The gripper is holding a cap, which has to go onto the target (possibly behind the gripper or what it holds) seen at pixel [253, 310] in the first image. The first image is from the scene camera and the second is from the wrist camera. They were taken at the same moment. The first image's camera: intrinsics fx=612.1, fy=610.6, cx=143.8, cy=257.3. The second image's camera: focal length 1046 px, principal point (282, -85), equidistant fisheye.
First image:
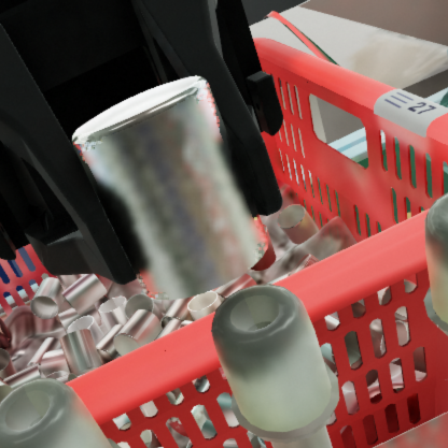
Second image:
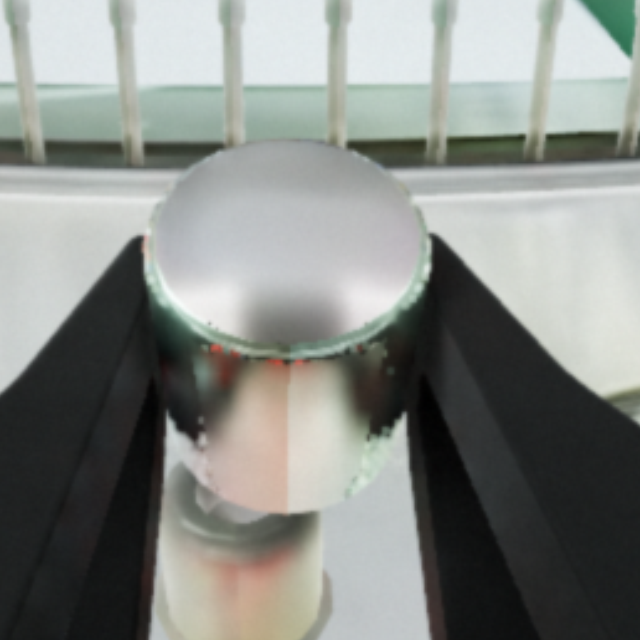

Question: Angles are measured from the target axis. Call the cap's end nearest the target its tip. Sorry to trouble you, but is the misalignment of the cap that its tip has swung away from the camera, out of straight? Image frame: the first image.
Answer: No
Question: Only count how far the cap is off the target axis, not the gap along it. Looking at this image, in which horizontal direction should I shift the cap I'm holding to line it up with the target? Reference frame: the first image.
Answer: To the right.
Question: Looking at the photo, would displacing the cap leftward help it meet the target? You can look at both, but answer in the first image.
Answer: No
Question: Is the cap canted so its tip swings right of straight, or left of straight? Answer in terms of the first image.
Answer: Right
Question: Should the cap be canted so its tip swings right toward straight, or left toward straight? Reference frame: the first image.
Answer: Left
